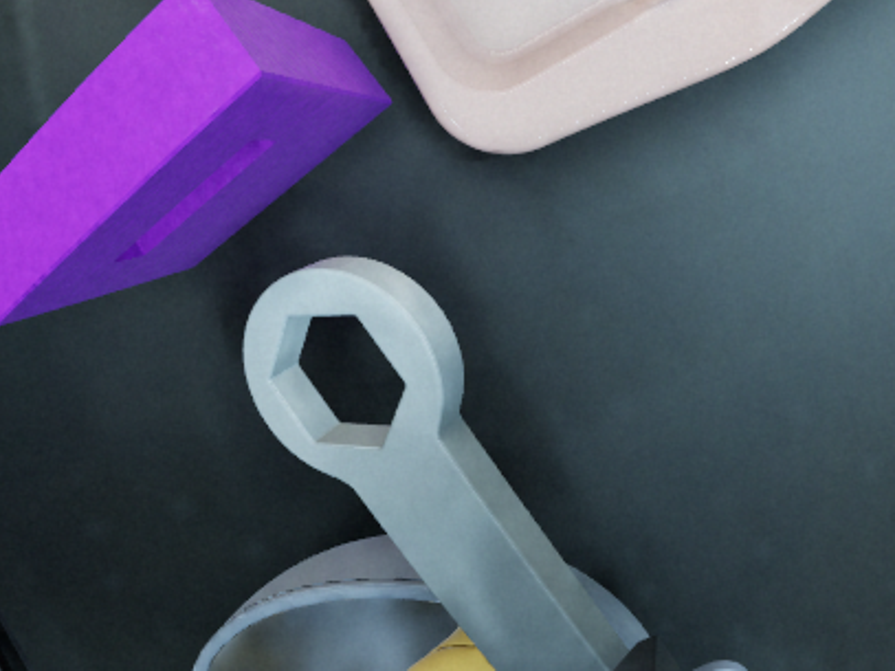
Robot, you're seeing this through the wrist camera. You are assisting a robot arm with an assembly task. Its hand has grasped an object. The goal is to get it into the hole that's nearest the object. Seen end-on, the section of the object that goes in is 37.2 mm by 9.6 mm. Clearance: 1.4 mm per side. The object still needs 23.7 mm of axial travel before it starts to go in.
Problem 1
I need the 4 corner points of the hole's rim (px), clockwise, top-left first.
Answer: (112, 263), (251, 139), (278, 140), (145, 254)

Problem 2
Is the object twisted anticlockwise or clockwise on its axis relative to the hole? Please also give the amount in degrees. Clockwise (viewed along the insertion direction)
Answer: 14 degrees anticlockwise

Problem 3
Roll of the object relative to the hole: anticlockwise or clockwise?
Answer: Anticlockwise

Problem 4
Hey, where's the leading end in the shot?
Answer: (285, 279)

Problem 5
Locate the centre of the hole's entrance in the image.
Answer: (192, 202)

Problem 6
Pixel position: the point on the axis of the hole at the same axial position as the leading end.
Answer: (261, 302)

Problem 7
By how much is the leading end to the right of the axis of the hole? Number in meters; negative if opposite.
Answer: 0.006

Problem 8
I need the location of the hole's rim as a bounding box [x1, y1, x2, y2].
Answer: [112, 139, 278, 263]

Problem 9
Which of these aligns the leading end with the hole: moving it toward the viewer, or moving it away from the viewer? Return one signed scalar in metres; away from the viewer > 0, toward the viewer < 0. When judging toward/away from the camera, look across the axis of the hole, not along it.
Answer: 0.013

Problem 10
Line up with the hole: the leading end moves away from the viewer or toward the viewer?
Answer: Away

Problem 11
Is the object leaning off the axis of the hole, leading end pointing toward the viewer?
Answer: No

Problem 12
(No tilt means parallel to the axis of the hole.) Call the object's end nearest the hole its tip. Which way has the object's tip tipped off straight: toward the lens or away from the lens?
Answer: Away from the lens, by 4°.

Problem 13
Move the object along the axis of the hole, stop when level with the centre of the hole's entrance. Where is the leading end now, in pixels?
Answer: (209, 170)
